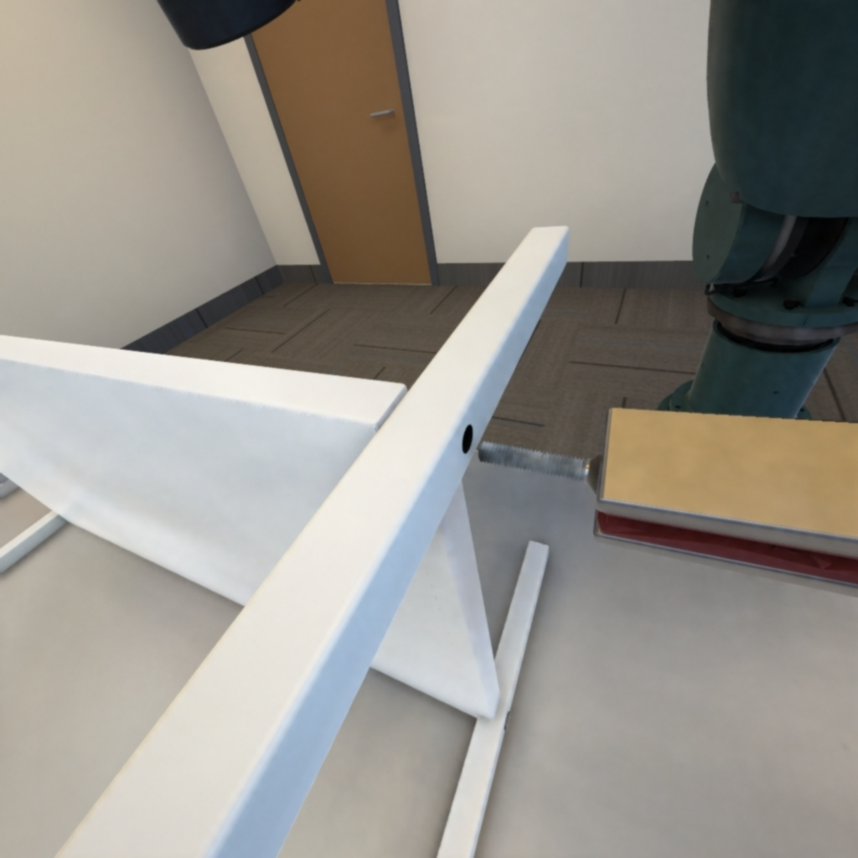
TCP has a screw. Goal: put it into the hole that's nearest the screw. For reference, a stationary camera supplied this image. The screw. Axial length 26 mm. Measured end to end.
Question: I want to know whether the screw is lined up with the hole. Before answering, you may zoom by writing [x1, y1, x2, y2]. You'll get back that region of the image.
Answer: [370, 340, 610, 580]
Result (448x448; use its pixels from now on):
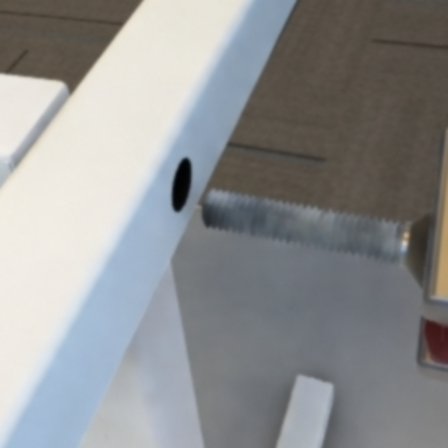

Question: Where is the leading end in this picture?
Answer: [206, 207]

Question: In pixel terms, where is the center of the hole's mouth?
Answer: [181, 184]

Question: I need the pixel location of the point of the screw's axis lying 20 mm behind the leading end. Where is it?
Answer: [384, 240]

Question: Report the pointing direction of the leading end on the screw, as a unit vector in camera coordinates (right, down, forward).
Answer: [-0.89, -0.15, 0.42]

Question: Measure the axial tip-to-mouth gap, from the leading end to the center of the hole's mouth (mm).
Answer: 2 mm

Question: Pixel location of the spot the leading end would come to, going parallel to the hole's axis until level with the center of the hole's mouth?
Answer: [190, 204]

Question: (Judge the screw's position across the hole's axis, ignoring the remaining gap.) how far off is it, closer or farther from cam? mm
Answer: farther, 5 mm

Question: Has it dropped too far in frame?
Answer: Yes

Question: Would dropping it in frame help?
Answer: No

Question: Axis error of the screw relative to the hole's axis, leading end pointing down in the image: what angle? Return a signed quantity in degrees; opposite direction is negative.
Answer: 0.0
